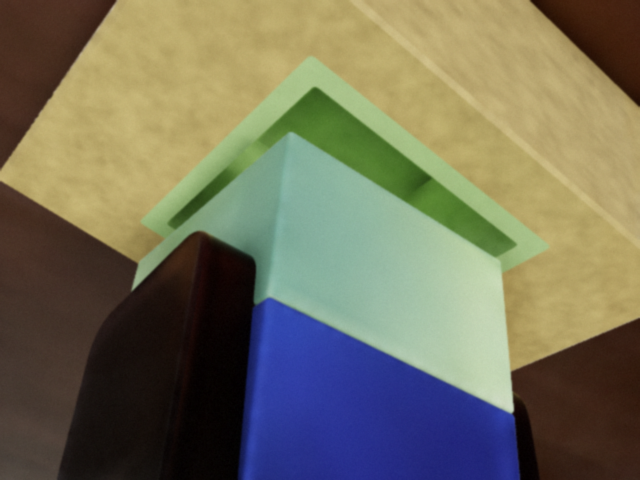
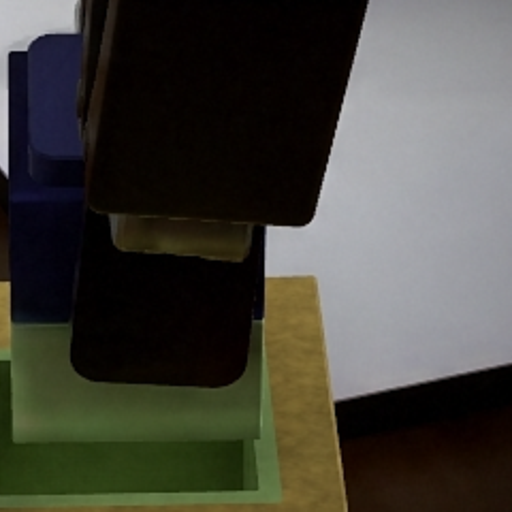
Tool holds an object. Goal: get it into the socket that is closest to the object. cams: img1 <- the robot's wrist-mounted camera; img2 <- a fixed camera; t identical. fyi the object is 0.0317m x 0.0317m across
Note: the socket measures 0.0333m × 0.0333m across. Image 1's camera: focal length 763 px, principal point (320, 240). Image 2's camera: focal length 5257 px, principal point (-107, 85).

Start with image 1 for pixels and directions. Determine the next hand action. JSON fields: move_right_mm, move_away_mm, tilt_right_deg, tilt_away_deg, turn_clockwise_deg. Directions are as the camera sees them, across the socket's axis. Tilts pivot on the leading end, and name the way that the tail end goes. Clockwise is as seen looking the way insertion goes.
{"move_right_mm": 1.6, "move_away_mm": 2.7, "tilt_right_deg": -7, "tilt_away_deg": -4, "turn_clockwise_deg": -1}
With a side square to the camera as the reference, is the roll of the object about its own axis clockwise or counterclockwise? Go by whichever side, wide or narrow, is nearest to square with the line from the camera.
Clockwise
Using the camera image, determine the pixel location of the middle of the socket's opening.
(334, 233)
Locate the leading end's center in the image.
(314, 260)
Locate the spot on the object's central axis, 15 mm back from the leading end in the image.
(304, 370)
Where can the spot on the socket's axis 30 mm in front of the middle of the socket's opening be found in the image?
(286, 439)
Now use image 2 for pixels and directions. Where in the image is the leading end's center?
(134, 363)
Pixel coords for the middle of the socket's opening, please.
(123, 424)
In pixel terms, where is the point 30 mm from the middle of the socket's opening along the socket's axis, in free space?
(122, 223)
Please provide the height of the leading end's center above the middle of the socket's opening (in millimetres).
7.4
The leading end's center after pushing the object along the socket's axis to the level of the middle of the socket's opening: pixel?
(134, 412)
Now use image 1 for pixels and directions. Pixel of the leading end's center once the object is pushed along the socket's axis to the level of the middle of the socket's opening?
(325, 217)
